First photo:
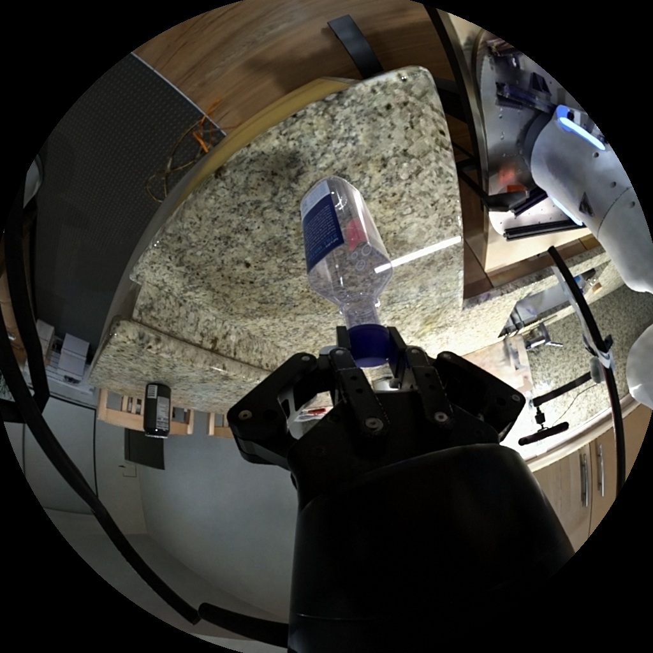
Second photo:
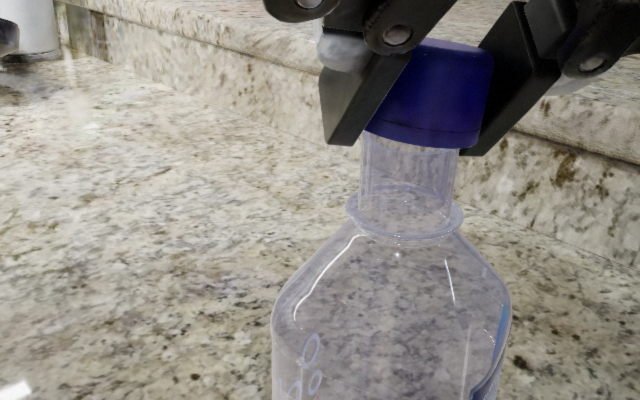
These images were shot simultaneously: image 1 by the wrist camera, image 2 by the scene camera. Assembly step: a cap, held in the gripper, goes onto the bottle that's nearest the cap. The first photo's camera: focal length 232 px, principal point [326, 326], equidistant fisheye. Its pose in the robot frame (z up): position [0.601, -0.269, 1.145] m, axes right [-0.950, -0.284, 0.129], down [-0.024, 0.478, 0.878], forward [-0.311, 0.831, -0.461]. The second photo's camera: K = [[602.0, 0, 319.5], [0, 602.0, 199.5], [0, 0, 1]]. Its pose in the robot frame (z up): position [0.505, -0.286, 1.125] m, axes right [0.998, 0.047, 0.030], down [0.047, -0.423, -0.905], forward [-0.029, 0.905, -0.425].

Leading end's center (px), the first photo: [366, 333]
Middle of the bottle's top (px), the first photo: [365, 331]
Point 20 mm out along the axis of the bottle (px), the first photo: [370, 357]
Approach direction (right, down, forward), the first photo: [-0.13, -0.88, 0.46]
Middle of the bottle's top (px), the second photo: [410, 137]
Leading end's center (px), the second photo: [414, 130]
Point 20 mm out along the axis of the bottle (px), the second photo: [418, 59]
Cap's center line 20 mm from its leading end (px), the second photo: [431, 50]
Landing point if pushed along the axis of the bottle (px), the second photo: [413, 140]
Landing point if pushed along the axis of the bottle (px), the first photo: [365, 329]
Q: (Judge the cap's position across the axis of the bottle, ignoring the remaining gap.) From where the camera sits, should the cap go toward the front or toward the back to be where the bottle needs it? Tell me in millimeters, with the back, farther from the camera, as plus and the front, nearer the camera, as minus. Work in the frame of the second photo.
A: +2.5 mm
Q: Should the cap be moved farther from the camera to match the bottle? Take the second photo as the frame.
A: Yes
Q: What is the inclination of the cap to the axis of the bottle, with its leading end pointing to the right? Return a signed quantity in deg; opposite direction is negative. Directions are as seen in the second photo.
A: -6
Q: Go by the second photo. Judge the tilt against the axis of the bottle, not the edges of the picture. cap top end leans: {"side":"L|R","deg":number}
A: {"side":"R","deg":6}
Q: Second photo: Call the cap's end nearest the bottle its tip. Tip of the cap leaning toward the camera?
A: Yes
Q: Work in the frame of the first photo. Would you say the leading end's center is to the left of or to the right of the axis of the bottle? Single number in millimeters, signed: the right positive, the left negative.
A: 0.9
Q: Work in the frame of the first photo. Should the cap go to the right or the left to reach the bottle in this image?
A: The left
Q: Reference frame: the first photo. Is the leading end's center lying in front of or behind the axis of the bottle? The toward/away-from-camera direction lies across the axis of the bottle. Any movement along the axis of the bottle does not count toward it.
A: In front
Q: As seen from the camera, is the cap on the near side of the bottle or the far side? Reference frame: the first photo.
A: near
